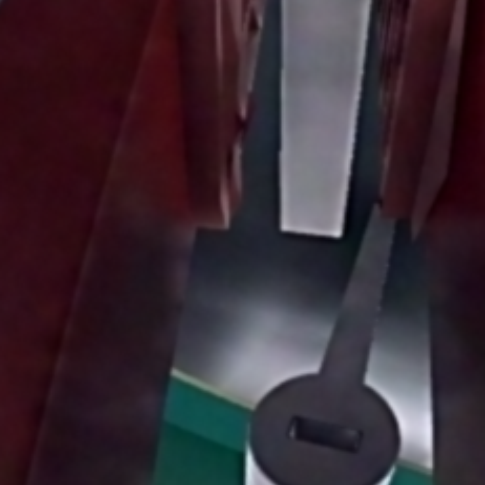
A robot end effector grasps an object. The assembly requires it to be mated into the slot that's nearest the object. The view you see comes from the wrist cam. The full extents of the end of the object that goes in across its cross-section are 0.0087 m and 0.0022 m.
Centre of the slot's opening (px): [324, 434]
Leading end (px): [311, 227]
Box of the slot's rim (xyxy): [289, 416, 360, 452]
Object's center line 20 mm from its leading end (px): [319, 133]
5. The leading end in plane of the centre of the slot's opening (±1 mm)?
No
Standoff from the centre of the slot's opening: 34.1 mm
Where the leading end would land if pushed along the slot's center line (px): [297, 353]
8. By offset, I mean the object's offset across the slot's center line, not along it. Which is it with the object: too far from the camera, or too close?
Too far from the camera, 14.7 mm.
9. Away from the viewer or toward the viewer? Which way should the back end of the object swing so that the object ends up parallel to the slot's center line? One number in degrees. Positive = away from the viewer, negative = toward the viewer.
4
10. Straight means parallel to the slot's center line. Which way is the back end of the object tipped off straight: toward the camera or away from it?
The back end is tipped toward the camera.
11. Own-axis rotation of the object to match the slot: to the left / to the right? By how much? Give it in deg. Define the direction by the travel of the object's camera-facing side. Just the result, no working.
Left, 8°
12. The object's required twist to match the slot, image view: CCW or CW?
CW
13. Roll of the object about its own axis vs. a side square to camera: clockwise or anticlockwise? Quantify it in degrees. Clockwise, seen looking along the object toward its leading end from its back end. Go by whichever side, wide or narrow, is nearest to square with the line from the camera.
Clockwise, 3°
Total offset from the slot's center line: 16.0 mm
